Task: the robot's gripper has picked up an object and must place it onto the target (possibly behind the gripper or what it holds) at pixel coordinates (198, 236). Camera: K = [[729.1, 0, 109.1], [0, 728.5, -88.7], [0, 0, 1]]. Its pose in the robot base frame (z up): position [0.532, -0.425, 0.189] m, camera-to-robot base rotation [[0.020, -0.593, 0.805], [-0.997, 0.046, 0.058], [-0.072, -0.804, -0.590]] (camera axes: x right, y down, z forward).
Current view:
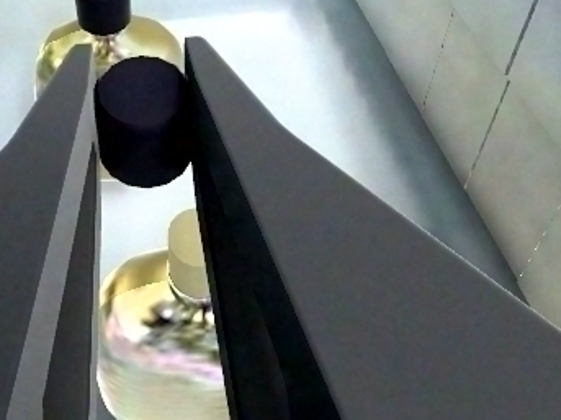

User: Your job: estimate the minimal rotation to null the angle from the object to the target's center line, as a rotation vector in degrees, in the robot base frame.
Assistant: [0, -1, 0]
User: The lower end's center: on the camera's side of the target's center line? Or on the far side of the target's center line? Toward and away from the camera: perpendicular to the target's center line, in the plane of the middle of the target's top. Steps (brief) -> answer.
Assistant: Lower end at [145, 147], target at [198, 236]
Gap along the axis ≈ 31.6 mm
Pushed straight on, it lands at [153, 252]
Its miss has a component of 16.7 px towards the camera
Scale that way ≈ 5.18 px/mm
Offset = 16.7 / 5.18 = 3.2 mm
Answer: Camera's side
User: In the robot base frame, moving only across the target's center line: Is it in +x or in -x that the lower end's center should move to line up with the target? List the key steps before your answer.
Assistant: Move right ≈ 8.5 mm, along [-0.02, -1.00, 0.00]
Move away from the camera ≈ 3.2 mm, along [1.00, -0.02, 0.00]
x: 8.5 × -0.02 + 3.2 × 1.0 = 3.0 mm
Answer: +x
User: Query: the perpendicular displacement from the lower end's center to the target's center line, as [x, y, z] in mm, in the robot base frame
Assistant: [3.0, -8.5, 0.0]
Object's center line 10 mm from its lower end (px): [143, 106]
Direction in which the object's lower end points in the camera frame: [0.07, 0.81, 0.58]
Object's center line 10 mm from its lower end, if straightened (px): [143, 107]
